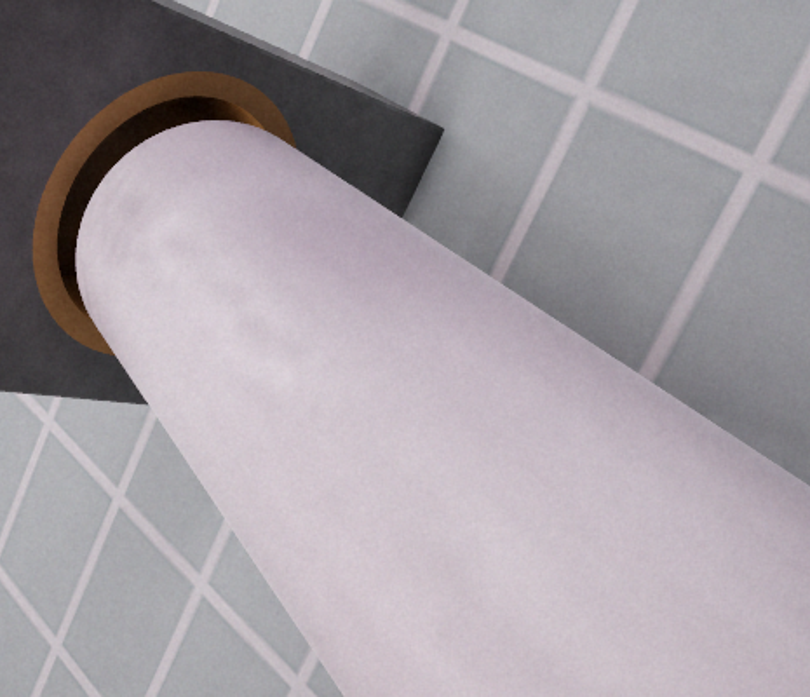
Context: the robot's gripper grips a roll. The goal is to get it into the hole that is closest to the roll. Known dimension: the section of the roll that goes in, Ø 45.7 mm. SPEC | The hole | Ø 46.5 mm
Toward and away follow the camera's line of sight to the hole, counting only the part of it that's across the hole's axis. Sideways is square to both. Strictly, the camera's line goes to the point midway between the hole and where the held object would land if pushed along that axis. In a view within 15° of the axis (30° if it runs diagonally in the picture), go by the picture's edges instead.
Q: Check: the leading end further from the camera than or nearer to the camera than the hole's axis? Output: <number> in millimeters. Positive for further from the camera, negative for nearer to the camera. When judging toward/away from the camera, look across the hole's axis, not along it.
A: -0.2
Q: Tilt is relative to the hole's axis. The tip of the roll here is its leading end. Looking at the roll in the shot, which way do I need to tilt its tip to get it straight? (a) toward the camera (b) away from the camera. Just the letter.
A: a
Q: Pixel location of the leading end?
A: [205, 248]
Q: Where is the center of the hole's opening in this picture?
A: [176, 221]
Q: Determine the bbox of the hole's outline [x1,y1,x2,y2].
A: [57, 96, 281, 336]
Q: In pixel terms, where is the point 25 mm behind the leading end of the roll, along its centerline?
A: [258, 300]
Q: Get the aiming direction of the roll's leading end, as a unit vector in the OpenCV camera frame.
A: [-0.45, -0.39, 0.80]
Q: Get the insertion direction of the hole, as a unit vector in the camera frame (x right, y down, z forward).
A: [-0.65, -0.47, 0.60]
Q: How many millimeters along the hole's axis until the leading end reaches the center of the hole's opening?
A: 10.4 mm
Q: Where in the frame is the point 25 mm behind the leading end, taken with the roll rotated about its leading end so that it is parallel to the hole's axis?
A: [292, 313]
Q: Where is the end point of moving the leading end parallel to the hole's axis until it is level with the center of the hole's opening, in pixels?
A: [173, 223]
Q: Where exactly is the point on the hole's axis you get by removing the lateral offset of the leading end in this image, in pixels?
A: [209, 245]
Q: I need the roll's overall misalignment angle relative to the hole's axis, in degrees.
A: 16.8
